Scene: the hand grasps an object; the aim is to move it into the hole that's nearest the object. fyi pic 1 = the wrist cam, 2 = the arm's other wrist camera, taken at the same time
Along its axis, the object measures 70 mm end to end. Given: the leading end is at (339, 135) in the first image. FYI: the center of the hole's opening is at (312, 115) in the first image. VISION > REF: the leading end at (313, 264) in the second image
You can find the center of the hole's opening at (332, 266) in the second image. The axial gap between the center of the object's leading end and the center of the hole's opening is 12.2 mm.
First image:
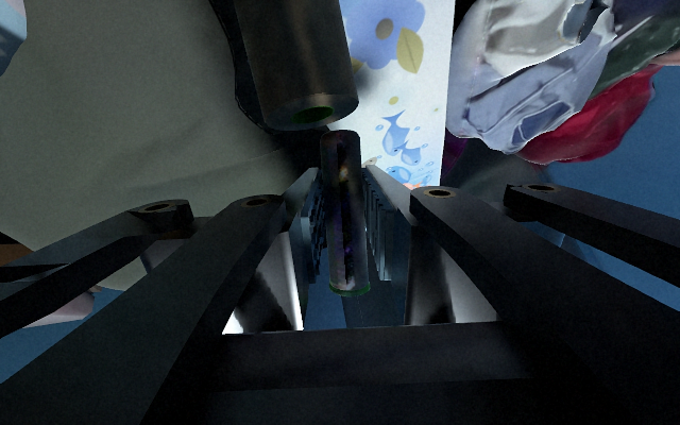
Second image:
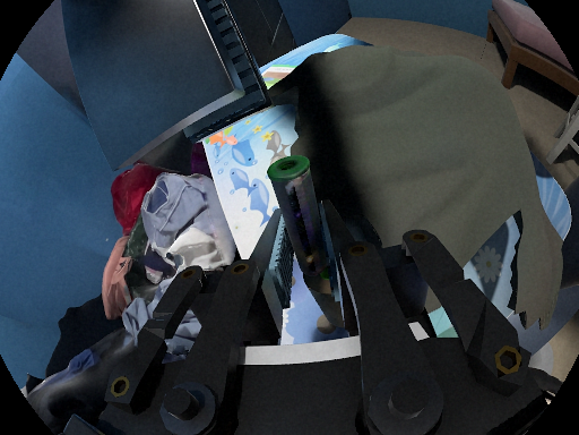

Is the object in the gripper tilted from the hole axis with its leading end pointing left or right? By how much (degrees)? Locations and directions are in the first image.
Right, 9.6°
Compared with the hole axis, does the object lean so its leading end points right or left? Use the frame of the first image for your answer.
Right
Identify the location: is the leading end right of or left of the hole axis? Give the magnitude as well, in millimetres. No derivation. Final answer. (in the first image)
Right, 9.8 mm
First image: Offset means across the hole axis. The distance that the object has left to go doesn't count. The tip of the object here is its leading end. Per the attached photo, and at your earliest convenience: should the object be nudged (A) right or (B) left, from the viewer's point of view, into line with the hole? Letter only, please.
B
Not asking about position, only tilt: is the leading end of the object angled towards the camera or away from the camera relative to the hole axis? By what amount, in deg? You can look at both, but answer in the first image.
Away, 3.7°
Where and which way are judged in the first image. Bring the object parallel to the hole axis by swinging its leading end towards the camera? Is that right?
Yes
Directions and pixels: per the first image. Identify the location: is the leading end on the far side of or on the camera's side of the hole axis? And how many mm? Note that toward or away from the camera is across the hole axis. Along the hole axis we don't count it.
Camera's side, 5.0 mm
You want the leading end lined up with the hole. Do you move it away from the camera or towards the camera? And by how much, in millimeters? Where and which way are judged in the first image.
Away, 5.0 mm
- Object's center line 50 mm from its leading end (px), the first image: (345, 246)
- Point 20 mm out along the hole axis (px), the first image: (322, 159)
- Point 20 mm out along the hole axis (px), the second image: (324, 247)
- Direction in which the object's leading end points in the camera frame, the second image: [0.22, 0.75, 0.62]
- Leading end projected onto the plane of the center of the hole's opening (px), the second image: (319, 276)
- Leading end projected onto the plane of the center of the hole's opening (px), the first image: (333, 107)
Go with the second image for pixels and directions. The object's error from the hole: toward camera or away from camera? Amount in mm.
Toward camera, 2.7 mm.
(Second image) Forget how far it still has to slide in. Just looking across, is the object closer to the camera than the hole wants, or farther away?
closer
